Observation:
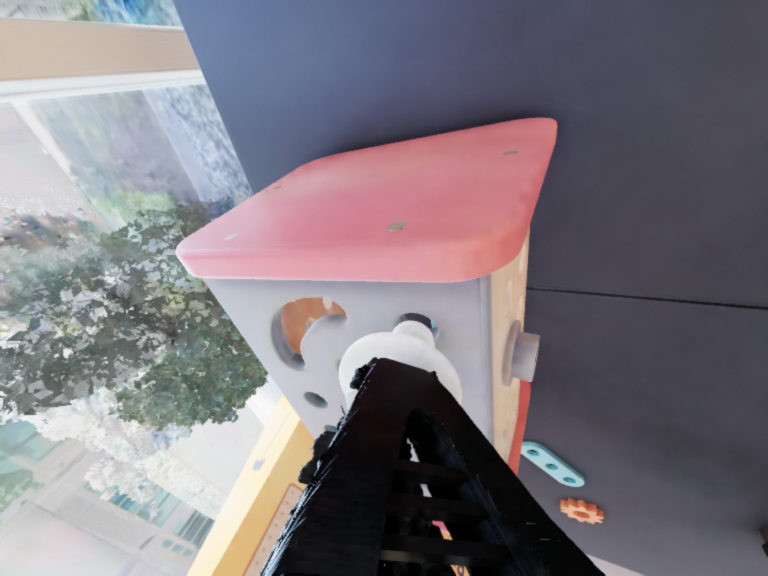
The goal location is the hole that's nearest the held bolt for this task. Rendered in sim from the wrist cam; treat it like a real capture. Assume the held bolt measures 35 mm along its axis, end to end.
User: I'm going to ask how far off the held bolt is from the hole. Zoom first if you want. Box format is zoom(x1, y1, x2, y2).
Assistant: zoom(370, 290, 470, 390)
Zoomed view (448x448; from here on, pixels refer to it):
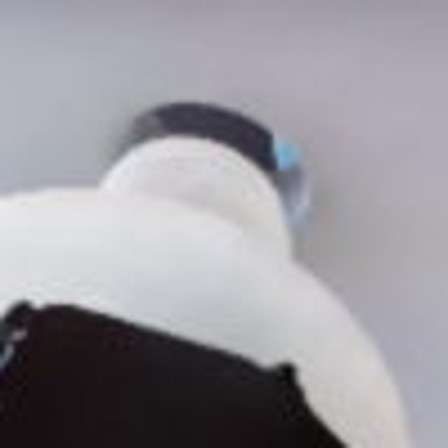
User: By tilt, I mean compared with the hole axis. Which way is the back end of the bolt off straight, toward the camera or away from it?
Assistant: Toward the camera, by 14°.
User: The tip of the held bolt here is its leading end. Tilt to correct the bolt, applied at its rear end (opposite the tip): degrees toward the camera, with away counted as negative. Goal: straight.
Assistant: -14°
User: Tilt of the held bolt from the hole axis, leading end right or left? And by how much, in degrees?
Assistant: Left, 1 degree
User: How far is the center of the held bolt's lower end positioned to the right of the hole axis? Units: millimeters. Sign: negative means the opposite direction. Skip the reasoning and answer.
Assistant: -0.2
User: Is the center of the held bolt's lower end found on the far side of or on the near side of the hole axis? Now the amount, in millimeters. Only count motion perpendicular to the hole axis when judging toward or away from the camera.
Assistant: Near side, 0.2 mm
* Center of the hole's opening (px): (209,179)
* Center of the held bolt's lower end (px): (197,204)
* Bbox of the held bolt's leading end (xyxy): [112, 128, 286, 277]
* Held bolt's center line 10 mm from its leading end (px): (170,283)
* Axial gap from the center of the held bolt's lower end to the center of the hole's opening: 3.0 mm
